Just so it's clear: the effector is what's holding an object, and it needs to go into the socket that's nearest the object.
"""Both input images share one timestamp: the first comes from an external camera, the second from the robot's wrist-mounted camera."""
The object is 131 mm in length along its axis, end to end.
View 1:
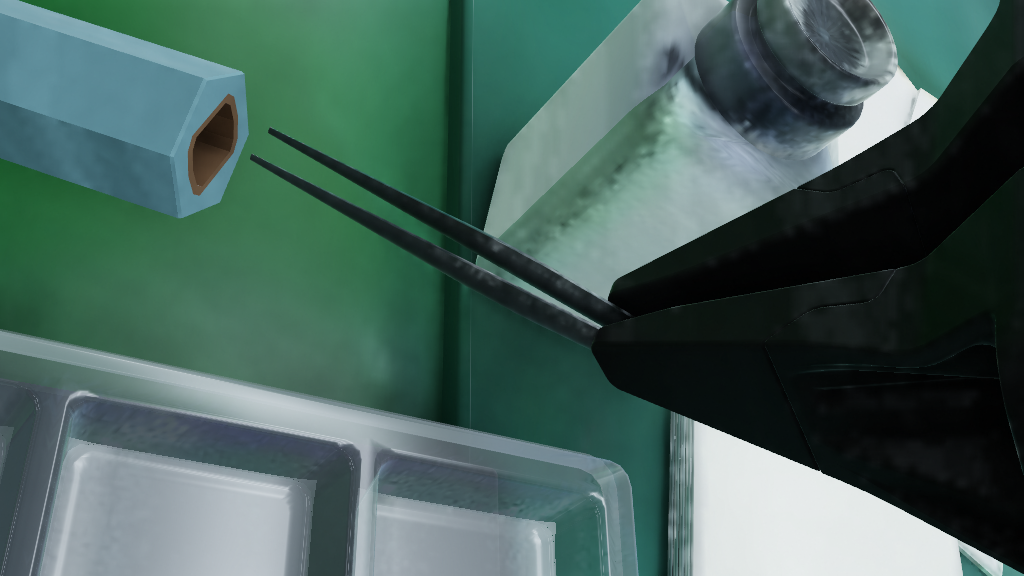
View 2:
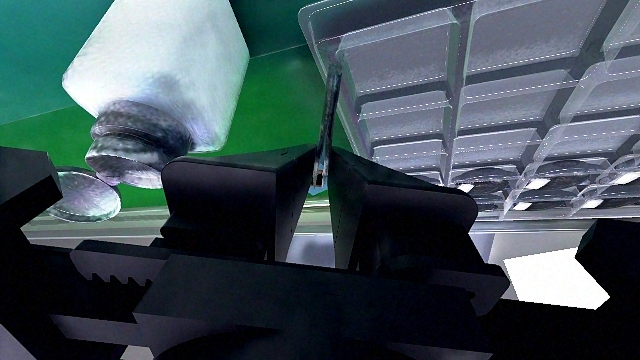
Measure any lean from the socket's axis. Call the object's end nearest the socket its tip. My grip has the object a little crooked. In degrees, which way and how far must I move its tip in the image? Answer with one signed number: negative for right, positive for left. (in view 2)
-2°
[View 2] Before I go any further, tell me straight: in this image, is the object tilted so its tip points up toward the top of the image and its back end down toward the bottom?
No
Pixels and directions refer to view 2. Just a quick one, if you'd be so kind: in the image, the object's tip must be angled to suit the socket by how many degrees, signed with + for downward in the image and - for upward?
-15°
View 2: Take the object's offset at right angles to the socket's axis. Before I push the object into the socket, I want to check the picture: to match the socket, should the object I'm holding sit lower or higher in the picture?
higher
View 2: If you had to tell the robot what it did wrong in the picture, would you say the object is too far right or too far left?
I'd say it's too far right.
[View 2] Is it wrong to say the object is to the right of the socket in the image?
No
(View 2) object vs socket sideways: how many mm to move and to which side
2 mm, left
